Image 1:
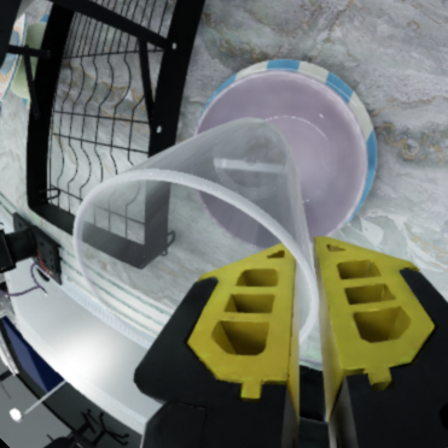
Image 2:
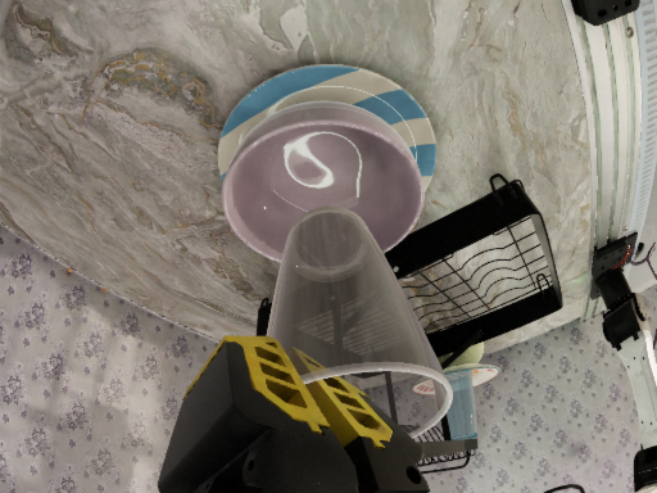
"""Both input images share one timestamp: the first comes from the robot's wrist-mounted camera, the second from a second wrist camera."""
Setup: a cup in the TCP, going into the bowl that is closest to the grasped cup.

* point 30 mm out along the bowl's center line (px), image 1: [260, 166]
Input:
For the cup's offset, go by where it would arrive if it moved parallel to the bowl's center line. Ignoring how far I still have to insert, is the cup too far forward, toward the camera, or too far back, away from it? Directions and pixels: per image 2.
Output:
It's too far back.
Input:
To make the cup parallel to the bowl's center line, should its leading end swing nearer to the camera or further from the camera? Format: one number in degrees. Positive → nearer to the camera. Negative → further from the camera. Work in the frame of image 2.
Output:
+17
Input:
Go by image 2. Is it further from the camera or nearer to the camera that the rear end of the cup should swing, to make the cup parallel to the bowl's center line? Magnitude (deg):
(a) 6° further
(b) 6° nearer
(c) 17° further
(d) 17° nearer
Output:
c
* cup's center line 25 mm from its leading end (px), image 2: [331, 263]
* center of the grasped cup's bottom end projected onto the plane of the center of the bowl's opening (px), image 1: [260, 156]
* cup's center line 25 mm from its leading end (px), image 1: [245, 169]
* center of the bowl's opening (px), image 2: [323, 211]
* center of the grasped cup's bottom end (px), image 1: [251, 157]
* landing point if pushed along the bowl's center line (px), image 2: [327, 220]
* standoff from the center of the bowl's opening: 22.2 mm
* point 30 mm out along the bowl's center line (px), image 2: [324, 241]
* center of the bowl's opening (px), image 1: [271, 163]
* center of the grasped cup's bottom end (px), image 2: [328, 242]
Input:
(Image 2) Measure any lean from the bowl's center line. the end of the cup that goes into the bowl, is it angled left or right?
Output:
left
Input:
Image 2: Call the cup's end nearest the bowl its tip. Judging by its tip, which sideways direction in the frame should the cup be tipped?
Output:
Right
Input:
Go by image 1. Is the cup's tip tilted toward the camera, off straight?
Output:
No.
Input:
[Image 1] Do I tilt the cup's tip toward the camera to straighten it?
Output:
Yes.
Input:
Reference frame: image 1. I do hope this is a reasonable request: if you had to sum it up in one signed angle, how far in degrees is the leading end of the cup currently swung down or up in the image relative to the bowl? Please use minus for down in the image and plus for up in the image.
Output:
+17°
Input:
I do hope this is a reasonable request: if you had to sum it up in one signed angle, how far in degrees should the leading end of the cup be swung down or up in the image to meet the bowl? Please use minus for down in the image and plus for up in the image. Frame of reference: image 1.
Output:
-17°
